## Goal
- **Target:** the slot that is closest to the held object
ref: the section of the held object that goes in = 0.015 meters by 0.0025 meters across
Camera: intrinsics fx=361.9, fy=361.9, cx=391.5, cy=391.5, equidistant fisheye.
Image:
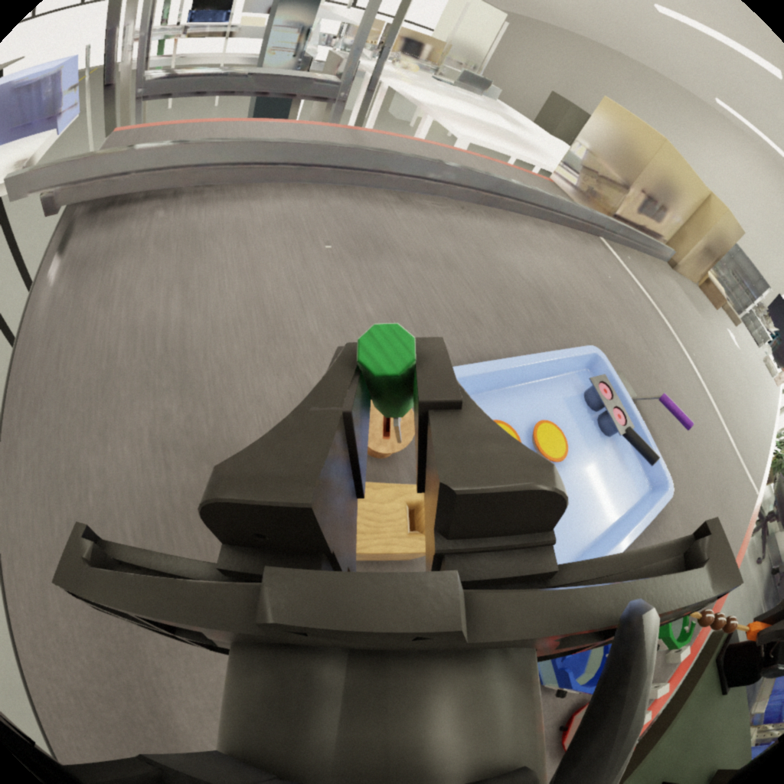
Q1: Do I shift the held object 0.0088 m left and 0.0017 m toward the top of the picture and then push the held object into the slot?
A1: No. Swing the held object's rear end 15.2° toward the bottom of the picture, pivoting on its leading end. Roll it 2.9° clockwise, as seen from its rear end. Then make that move, and guide it straight in.
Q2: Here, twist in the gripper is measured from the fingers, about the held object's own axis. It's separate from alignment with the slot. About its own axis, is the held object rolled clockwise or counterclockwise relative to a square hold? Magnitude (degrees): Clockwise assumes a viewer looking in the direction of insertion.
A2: counterclockwise, 0.2°
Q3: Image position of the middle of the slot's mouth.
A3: (386, 424)
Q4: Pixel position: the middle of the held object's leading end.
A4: (399, 430)
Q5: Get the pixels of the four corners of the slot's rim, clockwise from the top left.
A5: (383, 412), (390, 412), (389, 437), (383, 436)
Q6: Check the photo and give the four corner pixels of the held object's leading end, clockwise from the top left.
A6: (396, 418), (401, 418), (401, 443), (397, 443)
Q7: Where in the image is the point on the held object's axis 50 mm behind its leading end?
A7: (396, 411)
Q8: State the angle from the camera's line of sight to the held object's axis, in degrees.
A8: 10.5°
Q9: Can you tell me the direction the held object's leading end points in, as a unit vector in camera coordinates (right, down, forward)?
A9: [0.05, 0.28, 0.96]
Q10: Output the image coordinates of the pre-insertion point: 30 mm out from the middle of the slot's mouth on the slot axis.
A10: (384, 428)
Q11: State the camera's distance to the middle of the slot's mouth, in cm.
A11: 24.6 cm
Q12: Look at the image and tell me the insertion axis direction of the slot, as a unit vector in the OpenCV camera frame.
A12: [0.03, 0.02, 1.00]
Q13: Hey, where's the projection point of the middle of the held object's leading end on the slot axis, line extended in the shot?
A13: (384, 427)
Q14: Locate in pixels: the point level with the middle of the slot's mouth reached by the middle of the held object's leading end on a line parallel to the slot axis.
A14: (399, 427)
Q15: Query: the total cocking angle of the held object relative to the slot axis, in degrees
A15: 15.3°
